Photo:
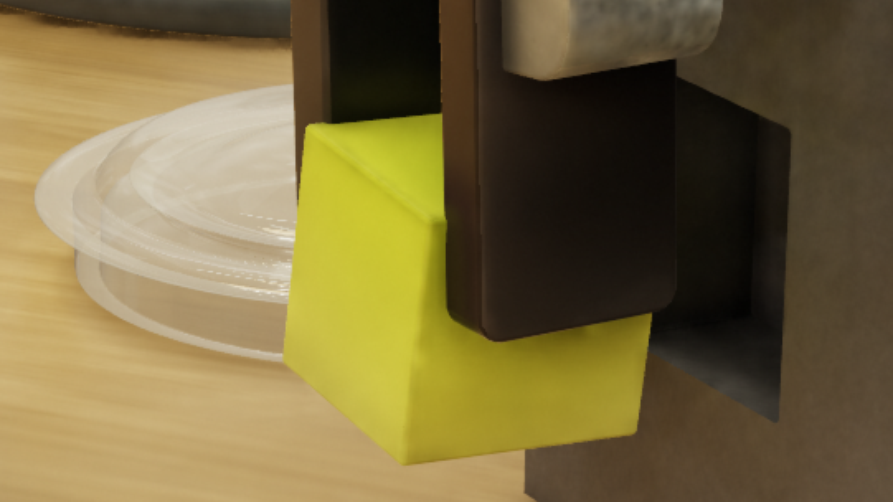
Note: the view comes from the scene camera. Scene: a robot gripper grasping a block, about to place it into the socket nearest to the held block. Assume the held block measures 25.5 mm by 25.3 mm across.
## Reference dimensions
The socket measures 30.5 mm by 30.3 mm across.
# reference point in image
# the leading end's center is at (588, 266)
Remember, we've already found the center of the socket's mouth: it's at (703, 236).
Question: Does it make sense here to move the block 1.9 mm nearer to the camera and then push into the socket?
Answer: Not yet. That move goes the wrong way. Roll the block 6° anticlockwise, as seen from its back end. Shift the block 1.9 mm further from the camera. Then slide it straight in.

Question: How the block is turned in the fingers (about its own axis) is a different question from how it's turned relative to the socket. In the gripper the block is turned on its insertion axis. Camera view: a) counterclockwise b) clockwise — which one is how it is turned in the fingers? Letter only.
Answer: b

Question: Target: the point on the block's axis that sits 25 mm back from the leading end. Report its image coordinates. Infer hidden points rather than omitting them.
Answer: (365, 292)

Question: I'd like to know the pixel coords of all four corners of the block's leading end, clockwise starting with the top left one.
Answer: (538, 100), (670, 194), (638, 436), (510, 334)

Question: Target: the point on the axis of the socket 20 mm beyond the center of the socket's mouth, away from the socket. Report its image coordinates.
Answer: (531, 263)

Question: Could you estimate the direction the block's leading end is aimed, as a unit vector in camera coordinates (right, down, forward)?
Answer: [0.86, -0.10, 0.50]

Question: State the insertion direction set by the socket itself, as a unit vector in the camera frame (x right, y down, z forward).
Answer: [0.87, -0.14, 0.48]

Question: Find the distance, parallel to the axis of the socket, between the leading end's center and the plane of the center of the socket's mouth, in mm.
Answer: 14.8 mm

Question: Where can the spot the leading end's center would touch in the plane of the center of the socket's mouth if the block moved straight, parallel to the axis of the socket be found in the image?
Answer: (715, 246)
